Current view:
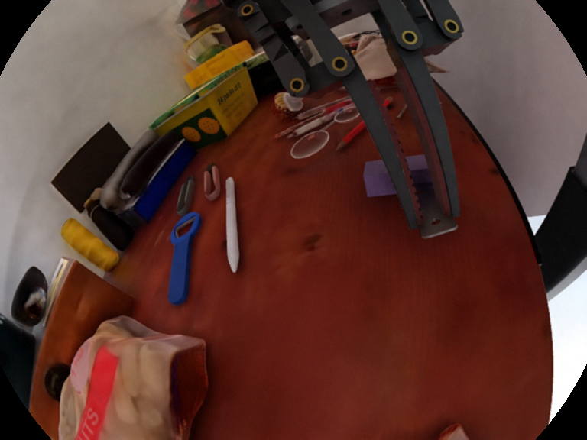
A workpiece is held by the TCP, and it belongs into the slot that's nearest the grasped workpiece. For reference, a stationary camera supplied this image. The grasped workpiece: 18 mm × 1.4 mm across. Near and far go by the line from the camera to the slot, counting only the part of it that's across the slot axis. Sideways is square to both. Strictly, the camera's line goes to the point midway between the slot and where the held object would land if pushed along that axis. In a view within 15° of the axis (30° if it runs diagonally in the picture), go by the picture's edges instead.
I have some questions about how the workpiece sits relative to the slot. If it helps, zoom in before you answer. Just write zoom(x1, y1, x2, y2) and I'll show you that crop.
zoom(360, 170, 460, 270)
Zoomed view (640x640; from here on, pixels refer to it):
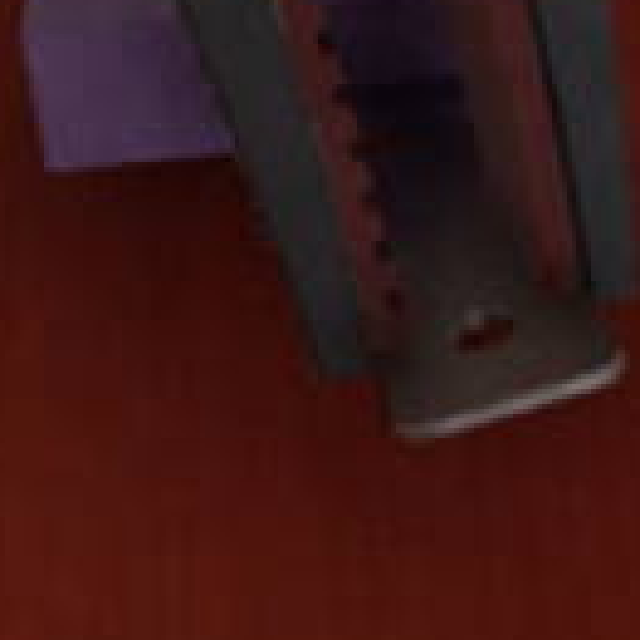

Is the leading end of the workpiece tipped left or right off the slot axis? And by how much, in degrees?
3° left

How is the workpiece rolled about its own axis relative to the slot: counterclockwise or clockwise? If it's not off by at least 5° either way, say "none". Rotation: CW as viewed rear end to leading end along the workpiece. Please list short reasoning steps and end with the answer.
Across its leading end, its midline runs from [315, 176] to [476, 121]
Matched to the slot, that would run from [312, 159] to [479, 139]
So it's rolled about 12° counterclockwise
Answer: counterclockwise

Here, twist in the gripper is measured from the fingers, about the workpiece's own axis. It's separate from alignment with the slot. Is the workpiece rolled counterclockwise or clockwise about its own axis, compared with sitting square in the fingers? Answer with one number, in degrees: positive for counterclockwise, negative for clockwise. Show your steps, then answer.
Across its leading end, its midline runs from [315, 176] to [476, 121]
Square in the fingers, that would run from [315, 173] to [477, 123]
So it's rolled about 2° counterclockwise
Answer: 2

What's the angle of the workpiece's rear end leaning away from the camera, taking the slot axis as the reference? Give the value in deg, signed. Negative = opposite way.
-4

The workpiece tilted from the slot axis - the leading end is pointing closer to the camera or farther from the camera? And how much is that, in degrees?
4° farther

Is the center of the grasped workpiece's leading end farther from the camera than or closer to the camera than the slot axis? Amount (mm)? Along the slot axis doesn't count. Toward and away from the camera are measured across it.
5.1 mm farther
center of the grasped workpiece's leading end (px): [396, 148]
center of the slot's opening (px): [377, 95]
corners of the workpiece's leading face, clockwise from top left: [313, 169], [475, 115], [478, 128], [317, 182]
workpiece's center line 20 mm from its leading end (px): [438, 235]
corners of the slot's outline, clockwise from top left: [281, 93], [470, 73], [471, 98], [284, 118]
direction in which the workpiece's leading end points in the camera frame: [0.33, -0.46, 0.82]
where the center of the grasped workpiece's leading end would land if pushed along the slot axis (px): [393, 140]
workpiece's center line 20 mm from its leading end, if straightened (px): [430, 253]
